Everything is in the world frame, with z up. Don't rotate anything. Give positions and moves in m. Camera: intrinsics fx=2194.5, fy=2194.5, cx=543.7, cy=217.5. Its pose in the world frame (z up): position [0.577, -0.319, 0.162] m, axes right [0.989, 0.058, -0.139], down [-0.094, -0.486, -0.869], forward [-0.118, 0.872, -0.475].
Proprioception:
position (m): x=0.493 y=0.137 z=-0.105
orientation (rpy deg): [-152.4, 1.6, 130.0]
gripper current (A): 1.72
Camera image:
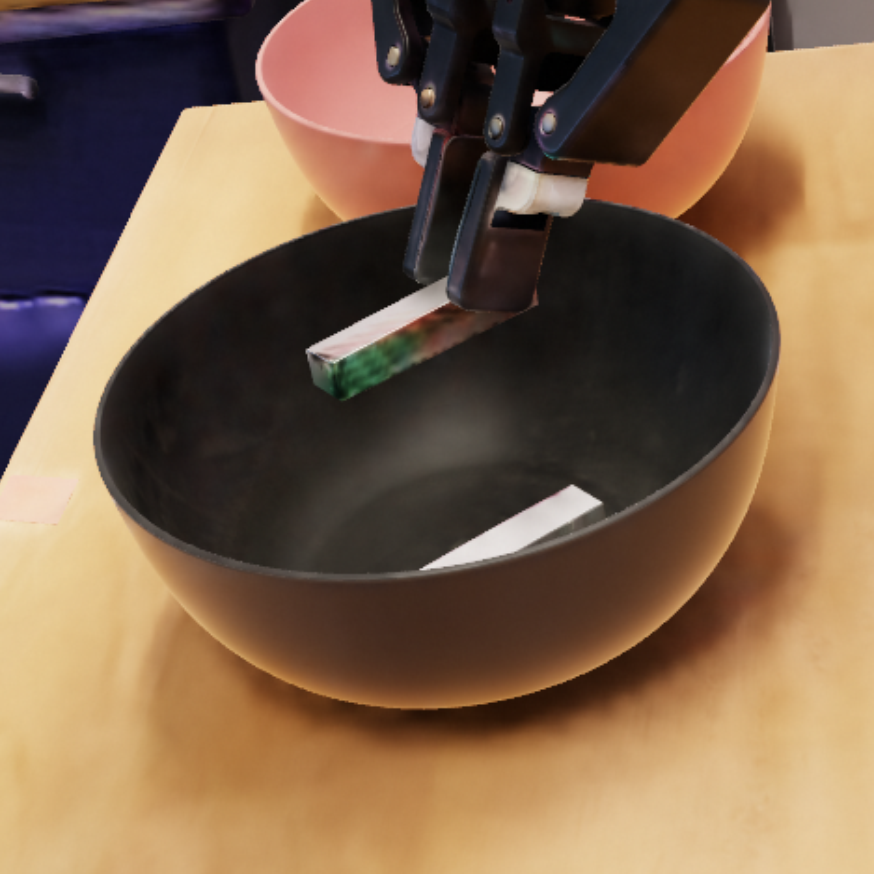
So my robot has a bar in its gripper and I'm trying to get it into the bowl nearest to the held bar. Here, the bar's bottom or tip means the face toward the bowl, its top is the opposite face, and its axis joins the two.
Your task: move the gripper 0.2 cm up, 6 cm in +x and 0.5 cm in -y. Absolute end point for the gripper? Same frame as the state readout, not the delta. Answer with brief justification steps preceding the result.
Now at x=0.493 y=0.137 z=-0.105
Move by x=0.060 y=-0.005 z=0.002
x: 0.493 + 0.060 = 0.553
y: 0.137 - 0.005 = 0.132
z: -0.105 + 0.002 = -0.103
So: x=0.553 y=0.132 z=-0.103
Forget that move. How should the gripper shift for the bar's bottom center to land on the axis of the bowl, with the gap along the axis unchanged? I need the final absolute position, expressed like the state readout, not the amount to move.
x=0.492 y=0.144 z=-0.105
